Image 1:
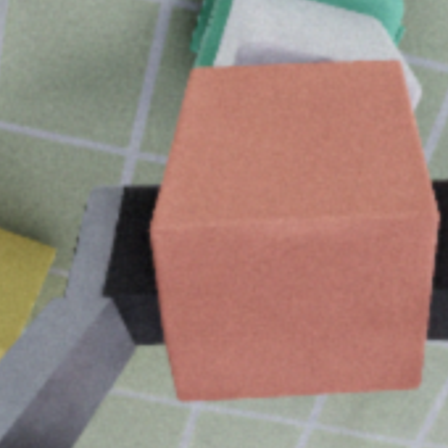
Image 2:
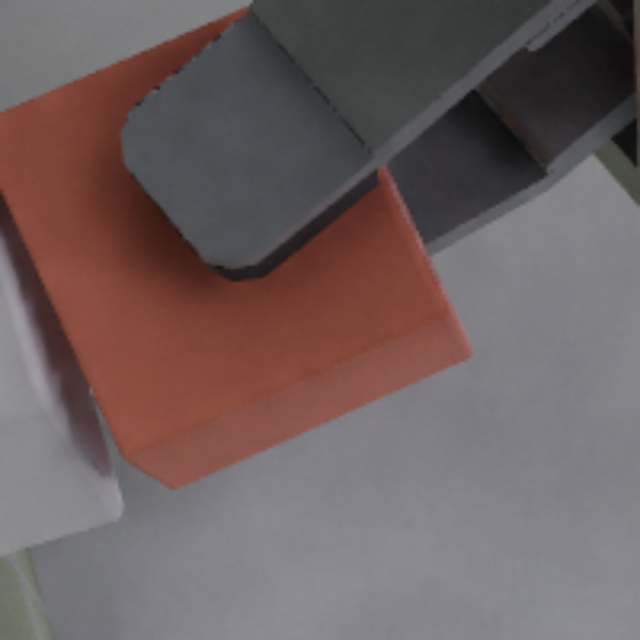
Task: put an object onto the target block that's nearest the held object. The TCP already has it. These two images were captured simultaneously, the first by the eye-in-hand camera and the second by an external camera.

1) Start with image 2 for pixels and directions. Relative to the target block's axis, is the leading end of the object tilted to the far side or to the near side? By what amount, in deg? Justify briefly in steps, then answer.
If it were straight, the object would be seen about 84° from end-on
It's seen about 86° from end-on
Its rear end leans 86 - 84 = 2° to the far side, so its leading end points to the near side
Answer: near side, 2°
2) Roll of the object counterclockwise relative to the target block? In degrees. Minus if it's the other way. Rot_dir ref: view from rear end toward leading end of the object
18
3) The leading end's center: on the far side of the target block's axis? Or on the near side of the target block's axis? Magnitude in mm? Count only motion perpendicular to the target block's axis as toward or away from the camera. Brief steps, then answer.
Image 2: leading end at [72, 315], target block at [50, 319]
Image 1: leading end at [298, 144], target block at [308, 137]
Let g be the gap along the axis, d the offset away from image 2's camera, and s the offset downward in image 2
s ≈ 0.4 mm
In image 2 it looks 2.1 mm out along the axis: 0.99 g + 0.11 d = 2.1
In image 1 it looks -1.9 mm across the axis (right is positive): -0.99 d - 0.12 s = -1.9
Solving: g = 1.9 mm, d = 1.9 mm
Answer: far side, 1.9 mm
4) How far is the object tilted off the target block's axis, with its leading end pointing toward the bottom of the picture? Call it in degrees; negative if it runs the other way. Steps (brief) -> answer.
Leading end at [72, 315]
30 mm back along its center line: [349, 185]
If it were straight, that would be at [360, 210]
The difference has a component of 27.6 px toward the top of the picture
At about 10.23 px/mm, that's 27.6 / 10.23 = 2.7 mm
Its rear end leans asin(2.7 / 30) = 5° that way, so its leading end points toward the bottom of the picture
Answer: 5
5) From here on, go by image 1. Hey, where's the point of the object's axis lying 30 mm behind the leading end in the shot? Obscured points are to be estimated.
[303, 296]
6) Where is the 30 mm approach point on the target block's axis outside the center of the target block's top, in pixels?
[319, 269]
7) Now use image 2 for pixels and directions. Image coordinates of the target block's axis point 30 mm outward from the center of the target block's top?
[339, 214]
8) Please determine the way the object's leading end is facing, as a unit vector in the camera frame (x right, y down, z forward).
[-0.90, 0.43, 0.00]
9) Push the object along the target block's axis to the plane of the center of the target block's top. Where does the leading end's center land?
[53, 322]
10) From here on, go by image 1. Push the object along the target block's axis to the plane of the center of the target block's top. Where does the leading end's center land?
[297, 137]
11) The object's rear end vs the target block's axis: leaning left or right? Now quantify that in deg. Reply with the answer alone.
left, 1°
